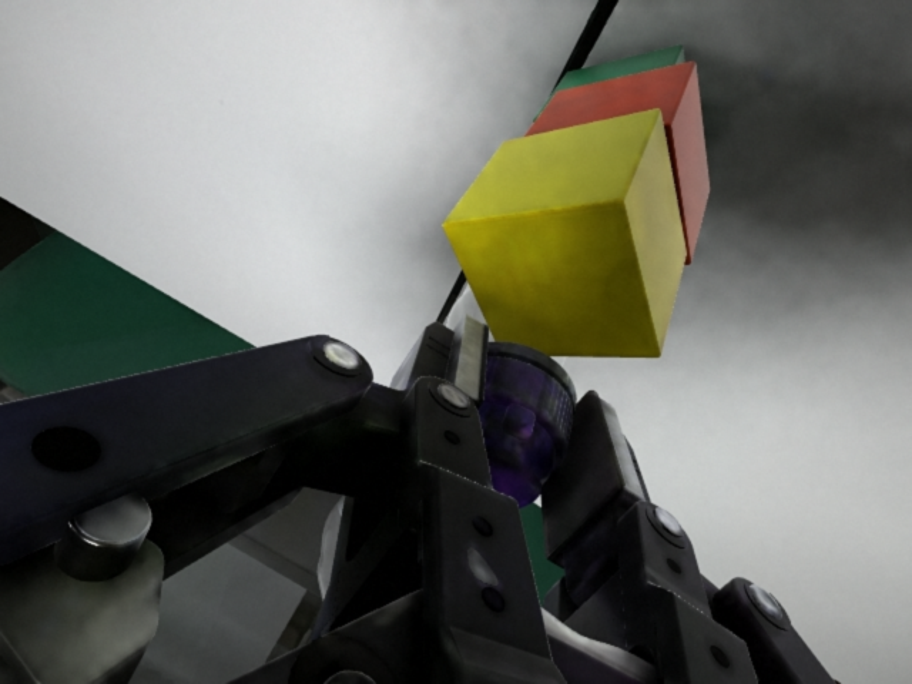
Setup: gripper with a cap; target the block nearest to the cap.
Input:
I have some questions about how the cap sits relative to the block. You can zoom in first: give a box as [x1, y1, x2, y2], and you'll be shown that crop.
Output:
[360, 120, 830, 590]
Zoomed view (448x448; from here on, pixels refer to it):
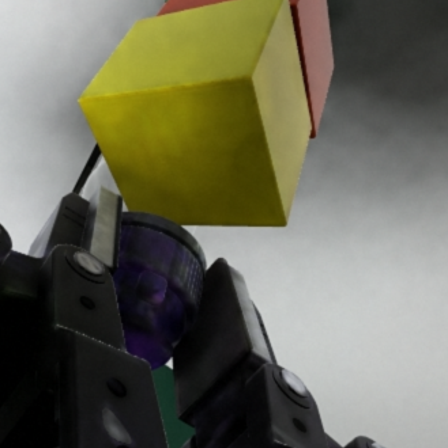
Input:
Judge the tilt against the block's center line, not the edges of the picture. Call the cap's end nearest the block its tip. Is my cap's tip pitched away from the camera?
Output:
Yes.
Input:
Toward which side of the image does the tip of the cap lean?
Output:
Left
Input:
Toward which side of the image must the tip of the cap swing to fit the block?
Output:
Right
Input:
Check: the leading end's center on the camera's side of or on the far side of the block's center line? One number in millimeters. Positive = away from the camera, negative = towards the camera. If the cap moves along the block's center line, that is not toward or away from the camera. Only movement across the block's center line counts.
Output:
6.1
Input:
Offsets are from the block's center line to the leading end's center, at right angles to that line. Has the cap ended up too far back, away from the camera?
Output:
Yes
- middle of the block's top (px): (181, 164)
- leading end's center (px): (143, 257)
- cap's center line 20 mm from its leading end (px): (126, 318)
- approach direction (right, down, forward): [0.40, -0.68, 0.62]
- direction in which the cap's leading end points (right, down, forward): [0.27, -0.65, 0.71]
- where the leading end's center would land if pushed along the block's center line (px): (179, 180)
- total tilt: 9°
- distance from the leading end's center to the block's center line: 6.2 mm
